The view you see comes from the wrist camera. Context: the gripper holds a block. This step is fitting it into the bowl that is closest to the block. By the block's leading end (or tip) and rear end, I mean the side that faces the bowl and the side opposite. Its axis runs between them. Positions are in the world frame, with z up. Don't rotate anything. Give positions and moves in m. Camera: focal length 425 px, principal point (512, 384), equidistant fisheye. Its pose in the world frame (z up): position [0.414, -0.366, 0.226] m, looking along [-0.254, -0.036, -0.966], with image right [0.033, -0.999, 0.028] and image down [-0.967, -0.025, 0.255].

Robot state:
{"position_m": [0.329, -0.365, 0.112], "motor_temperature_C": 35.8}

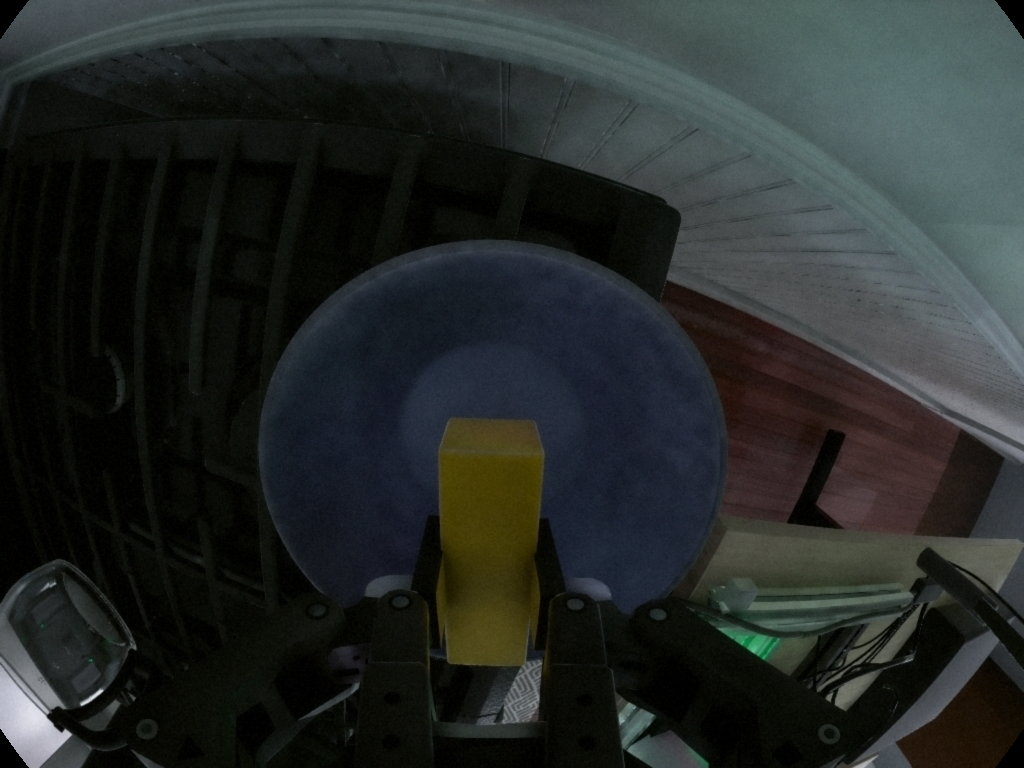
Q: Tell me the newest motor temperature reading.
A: 35.8 C
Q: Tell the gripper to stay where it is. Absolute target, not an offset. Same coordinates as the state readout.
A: [0.329, -0.365, 0.112]
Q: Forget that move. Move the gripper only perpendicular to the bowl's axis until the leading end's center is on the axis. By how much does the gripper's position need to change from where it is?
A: [0.009, 0.000, 0.000]
